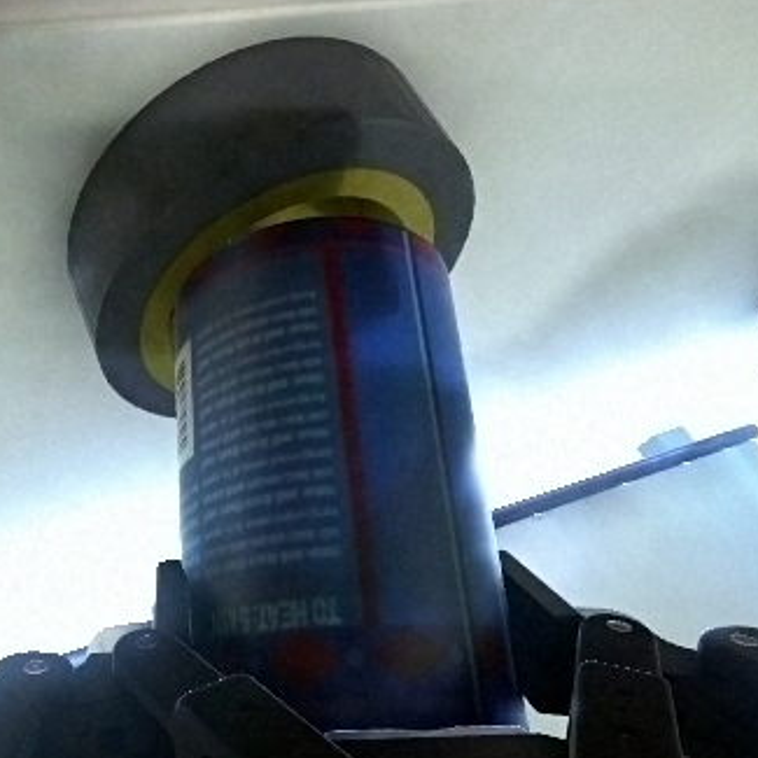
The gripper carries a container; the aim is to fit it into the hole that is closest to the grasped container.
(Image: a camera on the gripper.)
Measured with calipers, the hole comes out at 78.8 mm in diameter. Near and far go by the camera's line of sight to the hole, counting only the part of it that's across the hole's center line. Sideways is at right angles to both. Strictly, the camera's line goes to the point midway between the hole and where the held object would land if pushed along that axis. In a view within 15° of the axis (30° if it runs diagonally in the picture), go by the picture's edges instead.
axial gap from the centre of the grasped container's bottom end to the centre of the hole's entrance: 1.5 cm
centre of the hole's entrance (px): x=288, y=306
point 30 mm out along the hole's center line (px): x=328, y=384
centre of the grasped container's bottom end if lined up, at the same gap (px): x=307, y=343

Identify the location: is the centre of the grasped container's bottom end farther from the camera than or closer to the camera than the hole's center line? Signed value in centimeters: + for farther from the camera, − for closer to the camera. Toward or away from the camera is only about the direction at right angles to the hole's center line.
-1.6

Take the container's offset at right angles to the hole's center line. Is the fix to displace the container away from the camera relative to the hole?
Yes

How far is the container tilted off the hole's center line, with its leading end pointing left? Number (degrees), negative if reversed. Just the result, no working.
-18.7

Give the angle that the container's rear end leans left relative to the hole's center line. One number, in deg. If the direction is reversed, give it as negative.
18.7
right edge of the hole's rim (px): x=408, y=236
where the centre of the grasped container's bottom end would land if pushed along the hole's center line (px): x=287, y=268
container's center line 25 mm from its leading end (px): x=315, y=390
